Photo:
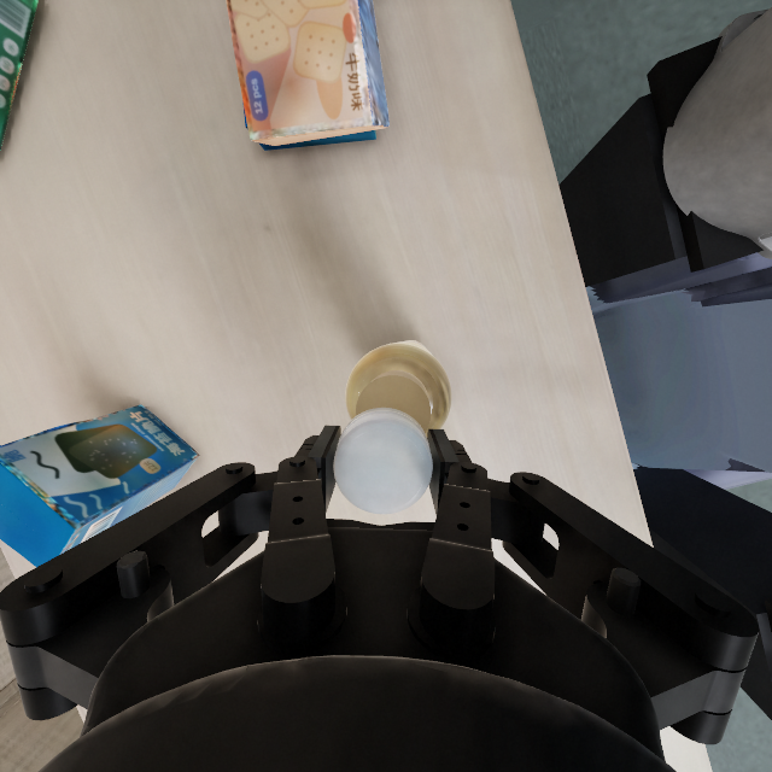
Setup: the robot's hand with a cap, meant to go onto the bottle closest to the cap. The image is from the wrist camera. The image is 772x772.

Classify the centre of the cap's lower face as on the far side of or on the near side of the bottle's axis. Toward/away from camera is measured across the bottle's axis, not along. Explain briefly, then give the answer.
Leading end at (383, 451), bottle at (392, 412)
Gap along the axis ≈ 8.1 mm
Pushed straight on, it lands at (385, 446)
Its miss has a component of 34.3 px to the far side
Scale that way ≈ 2.06 px/mm
Offset = 34.3 / 2.06 = 16.7 mm
Final answer: Far side
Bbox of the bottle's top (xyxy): [355, 375, 431, 449]
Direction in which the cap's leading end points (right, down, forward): [0.00, -0.15, 0.99]
